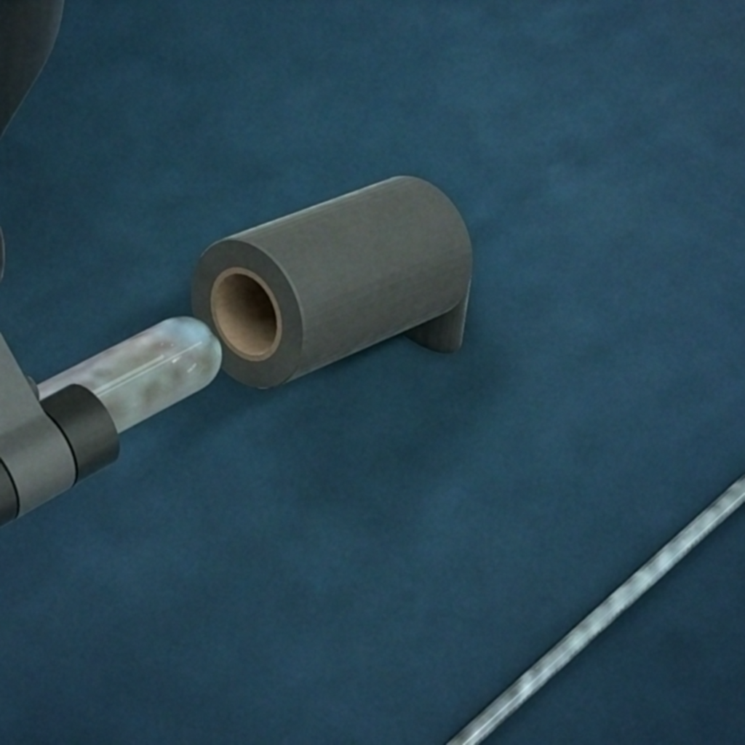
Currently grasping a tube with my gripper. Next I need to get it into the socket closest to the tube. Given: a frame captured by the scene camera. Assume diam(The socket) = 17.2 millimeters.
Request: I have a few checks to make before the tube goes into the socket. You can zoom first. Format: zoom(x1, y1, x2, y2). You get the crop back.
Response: zoom(70, 180, 350, 460)
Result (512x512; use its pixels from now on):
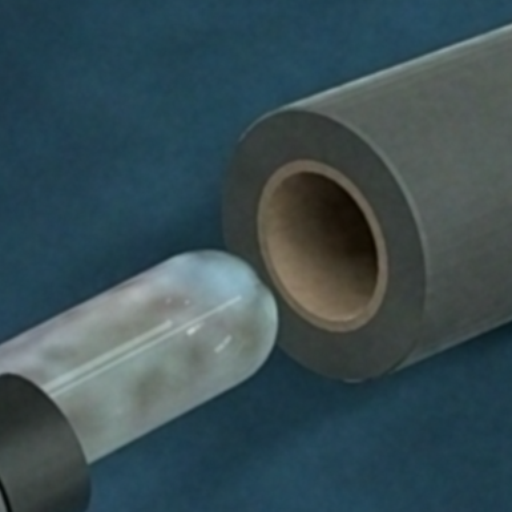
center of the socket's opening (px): [321, 246]
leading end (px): [258, 293]
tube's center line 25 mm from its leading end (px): [82, 385]
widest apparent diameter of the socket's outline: 156 px
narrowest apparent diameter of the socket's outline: 105 px
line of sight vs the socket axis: 47.8°
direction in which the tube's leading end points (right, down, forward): [0.69, -0.39, 0.60]
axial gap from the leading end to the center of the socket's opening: 12.3 mm
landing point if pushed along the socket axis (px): [336, 261]
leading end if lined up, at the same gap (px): [243, 277]
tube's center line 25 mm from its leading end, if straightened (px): [90, 361]
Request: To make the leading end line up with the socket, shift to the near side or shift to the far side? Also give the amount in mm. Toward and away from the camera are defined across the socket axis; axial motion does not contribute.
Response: far side, 1.3 mm
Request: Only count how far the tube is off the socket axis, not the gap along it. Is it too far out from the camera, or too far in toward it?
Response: Too far in toward the camera, 1.3 mm.
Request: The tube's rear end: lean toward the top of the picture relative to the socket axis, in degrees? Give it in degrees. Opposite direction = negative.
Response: -4.6
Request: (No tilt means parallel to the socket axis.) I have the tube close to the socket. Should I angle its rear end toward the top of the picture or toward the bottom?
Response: Top
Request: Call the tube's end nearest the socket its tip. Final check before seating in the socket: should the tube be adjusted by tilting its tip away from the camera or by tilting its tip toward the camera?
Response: It should be adjusted by tilting its tip 7.2° away from the camera.
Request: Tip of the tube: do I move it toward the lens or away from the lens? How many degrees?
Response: Away from the lens, 7.2°
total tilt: 8.6°
